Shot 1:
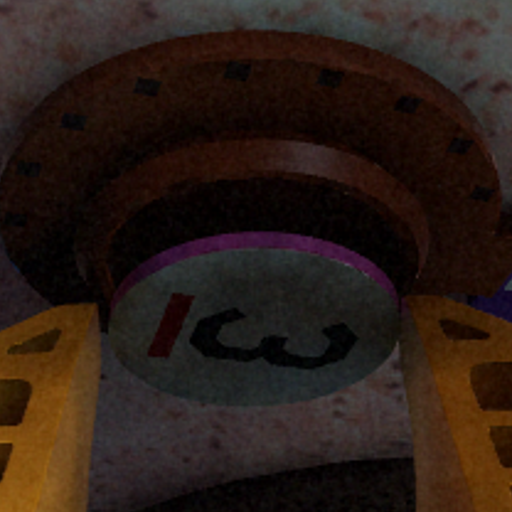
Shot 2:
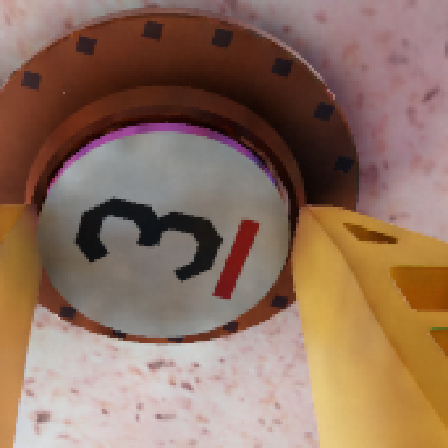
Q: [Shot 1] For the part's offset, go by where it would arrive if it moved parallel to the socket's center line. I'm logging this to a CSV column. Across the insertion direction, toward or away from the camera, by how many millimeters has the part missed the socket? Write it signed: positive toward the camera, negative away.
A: -2.8
